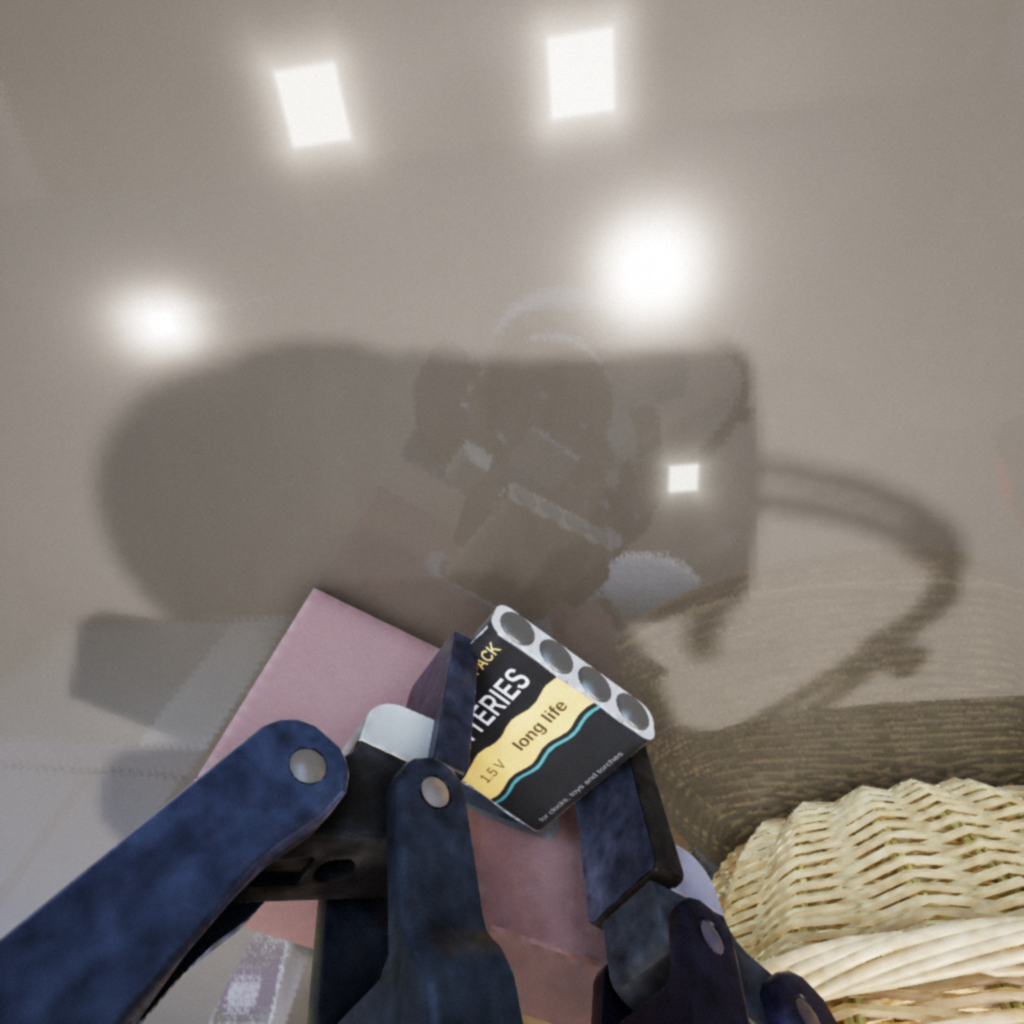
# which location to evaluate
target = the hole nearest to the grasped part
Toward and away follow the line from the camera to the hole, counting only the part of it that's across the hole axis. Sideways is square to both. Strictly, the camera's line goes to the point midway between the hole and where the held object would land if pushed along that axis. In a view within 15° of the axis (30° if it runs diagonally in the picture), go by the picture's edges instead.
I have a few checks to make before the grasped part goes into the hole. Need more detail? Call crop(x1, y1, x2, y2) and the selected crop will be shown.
crop(320, 620, 620, 920)
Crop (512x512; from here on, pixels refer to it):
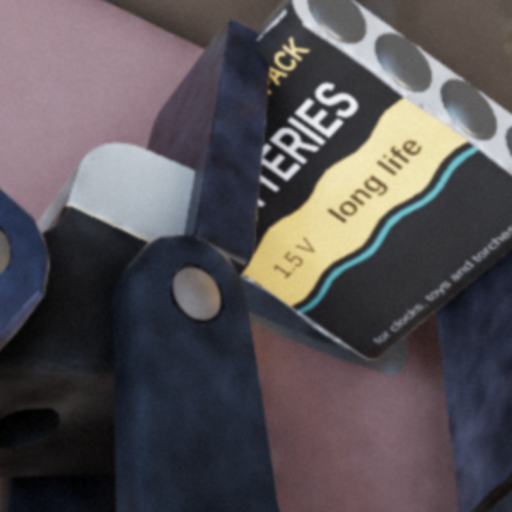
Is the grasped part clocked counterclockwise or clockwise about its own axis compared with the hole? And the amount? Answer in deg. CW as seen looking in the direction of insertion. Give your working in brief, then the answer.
Across its leading end, its midline runs from (140, 172) to (382, 341)
Matched to the hole, that would run from (131, 197) to (384, 313)
So it's rolled about 12° clockwise
Answer: Clockwise, 12°
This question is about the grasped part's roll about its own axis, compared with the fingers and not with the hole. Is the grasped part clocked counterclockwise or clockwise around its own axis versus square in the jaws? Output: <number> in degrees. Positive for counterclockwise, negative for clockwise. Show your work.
Across its leading end, its midline runs from (140, 172) to (382, 341)
Square in the fingers, that would run from (132, 192) to (384, 318)
So it's rolled about 9° clockwise
Answer: -9
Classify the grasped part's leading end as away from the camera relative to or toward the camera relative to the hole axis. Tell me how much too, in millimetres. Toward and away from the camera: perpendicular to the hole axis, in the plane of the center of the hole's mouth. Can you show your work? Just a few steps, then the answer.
Leading end at (262, 257), hole at (250, 271)
Gap along the axis ≈ 1.9 mm
Pushed straight in, it lands at (256, 264)
Its miss has a component of 9.1 px away from the camera
Scale that way ≈ 5.39 px/mm
Offset = 9.1 / 5.39 = 1.7 mm
Answer: Away, 1.7 mm
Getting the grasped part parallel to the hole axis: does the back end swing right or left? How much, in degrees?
Left, 1°
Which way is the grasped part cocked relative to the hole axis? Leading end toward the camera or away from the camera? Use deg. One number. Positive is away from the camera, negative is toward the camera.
-2
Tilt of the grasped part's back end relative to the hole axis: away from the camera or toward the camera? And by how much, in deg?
Away, 2°
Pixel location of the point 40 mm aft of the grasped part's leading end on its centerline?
(425, 97)
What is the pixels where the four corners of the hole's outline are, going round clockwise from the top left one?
(123, 177), (376, 288), (377, 364), (101, 251)
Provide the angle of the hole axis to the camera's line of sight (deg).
41°
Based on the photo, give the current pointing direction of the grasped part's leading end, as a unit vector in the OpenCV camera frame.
[-0.56, 0.73, 0.39]
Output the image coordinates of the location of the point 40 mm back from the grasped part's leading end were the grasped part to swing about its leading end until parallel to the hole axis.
(417, 100)
